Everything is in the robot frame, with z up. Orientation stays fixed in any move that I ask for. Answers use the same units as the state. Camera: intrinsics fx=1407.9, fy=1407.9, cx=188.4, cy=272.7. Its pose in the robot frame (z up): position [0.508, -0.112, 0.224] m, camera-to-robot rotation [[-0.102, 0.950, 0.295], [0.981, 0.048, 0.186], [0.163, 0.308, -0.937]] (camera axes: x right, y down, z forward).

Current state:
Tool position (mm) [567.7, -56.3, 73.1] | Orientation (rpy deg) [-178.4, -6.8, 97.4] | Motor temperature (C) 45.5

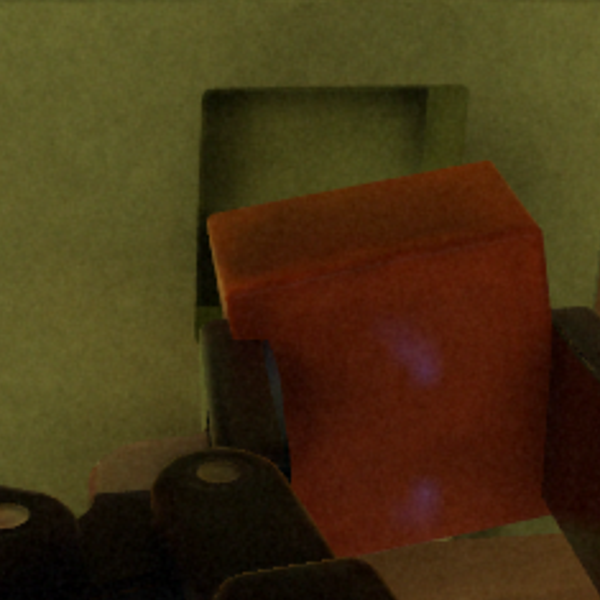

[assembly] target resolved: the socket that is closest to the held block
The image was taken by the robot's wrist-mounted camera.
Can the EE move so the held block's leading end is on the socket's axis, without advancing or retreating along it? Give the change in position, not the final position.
[-8.5, -1.8, 0.0]
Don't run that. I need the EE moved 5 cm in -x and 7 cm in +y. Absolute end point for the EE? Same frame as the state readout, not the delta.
[517.7, 13.7, 73.1]
